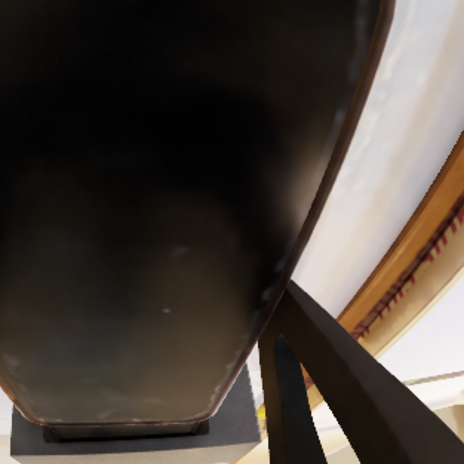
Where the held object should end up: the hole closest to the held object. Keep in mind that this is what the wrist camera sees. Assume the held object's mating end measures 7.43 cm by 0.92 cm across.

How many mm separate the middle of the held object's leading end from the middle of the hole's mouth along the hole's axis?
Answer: 17.7 mm
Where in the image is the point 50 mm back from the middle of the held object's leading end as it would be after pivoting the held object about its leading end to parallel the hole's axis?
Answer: (114, 360)
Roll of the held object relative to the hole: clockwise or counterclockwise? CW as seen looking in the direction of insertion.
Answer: clockwise
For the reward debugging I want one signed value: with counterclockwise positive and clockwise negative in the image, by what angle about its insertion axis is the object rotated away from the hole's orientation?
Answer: -2°
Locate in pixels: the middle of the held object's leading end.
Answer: (120, 416)
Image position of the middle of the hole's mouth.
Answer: (126, 428)
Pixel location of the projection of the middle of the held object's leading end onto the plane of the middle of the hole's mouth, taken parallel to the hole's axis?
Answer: (121, 428)
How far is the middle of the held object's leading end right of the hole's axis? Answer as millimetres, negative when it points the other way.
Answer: -1.9
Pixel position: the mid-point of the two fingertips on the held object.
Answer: (108, 289)
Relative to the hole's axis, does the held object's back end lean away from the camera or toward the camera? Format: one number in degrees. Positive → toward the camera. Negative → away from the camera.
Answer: -1
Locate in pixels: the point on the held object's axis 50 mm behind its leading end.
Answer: (114, 358)
